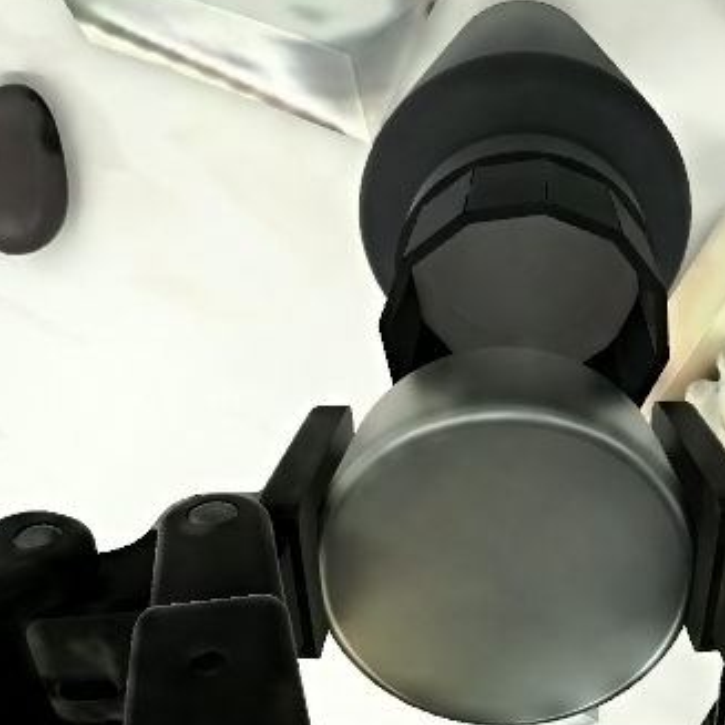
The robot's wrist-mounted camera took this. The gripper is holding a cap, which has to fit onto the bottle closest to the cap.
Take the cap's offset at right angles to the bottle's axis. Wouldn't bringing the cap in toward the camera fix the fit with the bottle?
Yes
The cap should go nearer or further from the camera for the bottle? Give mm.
Nearer, 22.0 mm.
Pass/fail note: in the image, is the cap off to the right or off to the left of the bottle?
Off to the left
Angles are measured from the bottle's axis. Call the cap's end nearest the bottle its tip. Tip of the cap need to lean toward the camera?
Yes
